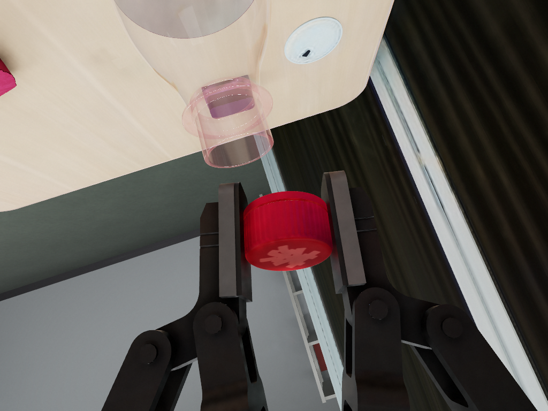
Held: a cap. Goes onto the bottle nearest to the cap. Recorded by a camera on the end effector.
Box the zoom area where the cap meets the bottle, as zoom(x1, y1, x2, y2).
zoom(200, 90, 390, 280)
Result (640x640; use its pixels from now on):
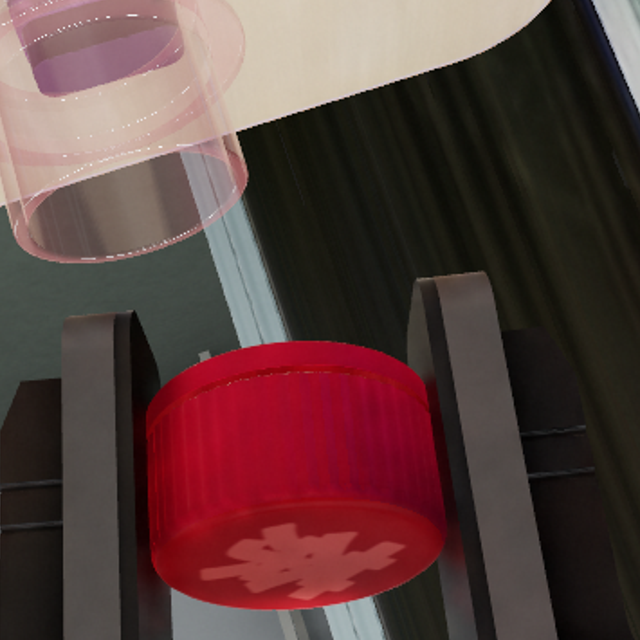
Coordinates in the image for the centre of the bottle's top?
(133, 209)
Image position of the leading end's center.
(287, 416)
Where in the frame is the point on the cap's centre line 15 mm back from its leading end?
(299, 551)
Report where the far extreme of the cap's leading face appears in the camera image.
(294, 478)
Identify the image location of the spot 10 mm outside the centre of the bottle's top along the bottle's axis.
(159, 297)
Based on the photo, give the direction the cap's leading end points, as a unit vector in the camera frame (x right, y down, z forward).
[-0.07, -0.86, 0.51]
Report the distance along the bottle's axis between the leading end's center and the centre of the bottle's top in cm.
2.40 cm
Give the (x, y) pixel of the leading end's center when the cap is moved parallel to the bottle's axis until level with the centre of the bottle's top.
(221, 211)
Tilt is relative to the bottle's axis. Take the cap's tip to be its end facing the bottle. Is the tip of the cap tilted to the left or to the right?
The tip is tilted to the right.
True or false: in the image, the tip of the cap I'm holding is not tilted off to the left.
True
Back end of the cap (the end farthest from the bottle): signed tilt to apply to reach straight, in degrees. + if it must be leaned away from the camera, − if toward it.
17°
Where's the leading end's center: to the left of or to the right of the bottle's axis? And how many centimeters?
Right, 0.88 cm
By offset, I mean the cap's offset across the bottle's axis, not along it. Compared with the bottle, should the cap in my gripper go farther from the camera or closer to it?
It should go closer to the camera.
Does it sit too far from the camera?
Yes.
